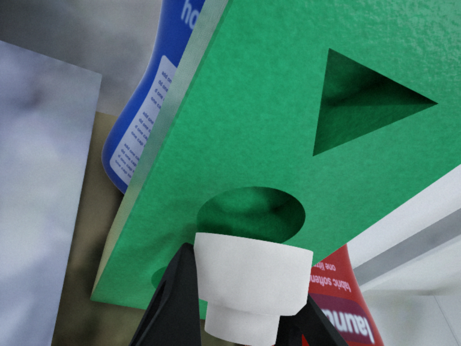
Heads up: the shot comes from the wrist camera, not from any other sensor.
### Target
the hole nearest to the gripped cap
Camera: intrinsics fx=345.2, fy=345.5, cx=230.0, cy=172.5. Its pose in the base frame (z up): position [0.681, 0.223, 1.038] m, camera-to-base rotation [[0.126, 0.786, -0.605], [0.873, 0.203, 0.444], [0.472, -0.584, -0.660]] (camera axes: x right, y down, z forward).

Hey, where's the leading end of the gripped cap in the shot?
x=253, y=242

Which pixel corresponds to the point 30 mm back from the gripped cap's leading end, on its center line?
x=240, y=325

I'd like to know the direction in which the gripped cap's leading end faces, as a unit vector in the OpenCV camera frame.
[0.17, -0.96, 0.24]

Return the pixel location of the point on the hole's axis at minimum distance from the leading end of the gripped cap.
x=251, y=250

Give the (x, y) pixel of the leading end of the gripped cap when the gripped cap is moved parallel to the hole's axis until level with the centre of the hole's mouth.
x=251, y=213

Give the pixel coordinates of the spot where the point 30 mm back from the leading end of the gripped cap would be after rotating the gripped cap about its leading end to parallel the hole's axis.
x=256, y=323

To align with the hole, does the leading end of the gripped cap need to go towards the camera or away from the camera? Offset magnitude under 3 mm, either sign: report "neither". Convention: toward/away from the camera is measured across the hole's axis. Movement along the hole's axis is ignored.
away

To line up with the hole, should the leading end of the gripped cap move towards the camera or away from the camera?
away

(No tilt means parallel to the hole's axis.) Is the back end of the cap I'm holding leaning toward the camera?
No.

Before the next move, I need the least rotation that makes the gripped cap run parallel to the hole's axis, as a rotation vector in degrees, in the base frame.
[-4, -29, -4]

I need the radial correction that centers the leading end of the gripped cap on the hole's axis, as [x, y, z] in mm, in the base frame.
[0.4, 2.7, -6.0]

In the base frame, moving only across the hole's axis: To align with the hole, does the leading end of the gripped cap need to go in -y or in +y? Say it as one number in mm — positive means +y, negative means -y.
+2.7

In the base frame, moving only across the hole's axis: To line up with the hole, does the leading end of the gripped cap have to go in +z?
no

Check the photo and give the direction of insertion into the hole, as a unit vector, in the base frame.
[-0.99, 0.15, 0.00]

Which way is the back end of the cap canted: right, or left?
It's canted left.

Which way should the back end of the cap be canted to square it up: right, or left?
It should be canted right.
